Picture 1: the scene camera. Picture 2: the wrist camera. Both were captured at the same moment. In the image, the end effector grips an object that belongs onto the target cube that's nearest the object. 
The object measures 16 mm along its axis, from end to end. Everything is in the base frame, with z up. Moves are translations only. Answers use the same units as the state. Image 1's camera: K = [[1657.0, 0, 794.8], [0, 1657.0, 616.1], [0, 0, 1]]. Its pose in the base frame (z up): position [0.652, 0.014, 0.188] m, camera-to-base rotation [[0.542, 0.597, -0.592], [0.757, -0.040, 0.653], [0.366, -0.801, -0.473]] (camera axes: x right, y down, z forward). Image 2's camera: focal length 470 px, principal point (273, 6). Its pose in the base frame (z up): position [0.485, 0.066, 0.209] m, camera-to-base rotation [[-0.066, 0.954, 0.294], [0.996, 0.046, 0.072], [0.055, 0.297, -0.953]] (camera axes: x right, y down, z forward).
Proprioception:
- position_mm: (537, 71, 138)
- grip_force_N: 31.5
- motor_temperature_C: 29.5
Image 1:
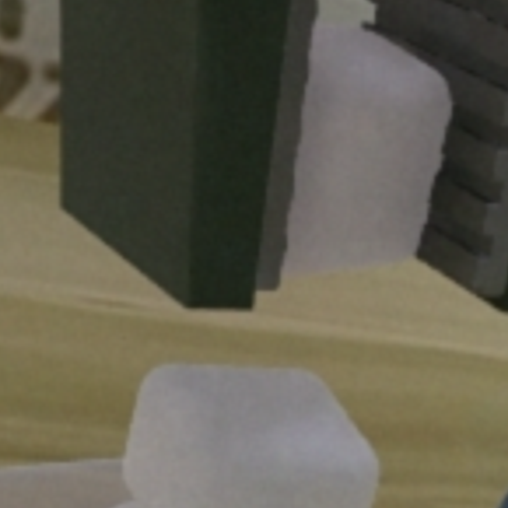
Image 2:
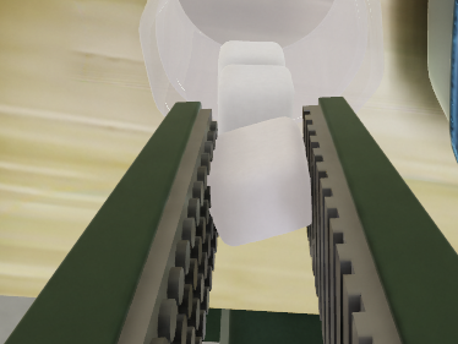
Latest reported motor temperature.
29.5 C
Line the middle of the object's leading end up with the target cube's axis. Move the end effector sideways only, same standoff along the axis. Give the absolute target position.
(539, 70, 138)
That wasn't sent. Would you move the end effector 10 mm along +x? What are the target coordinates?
(547, 71, 138)
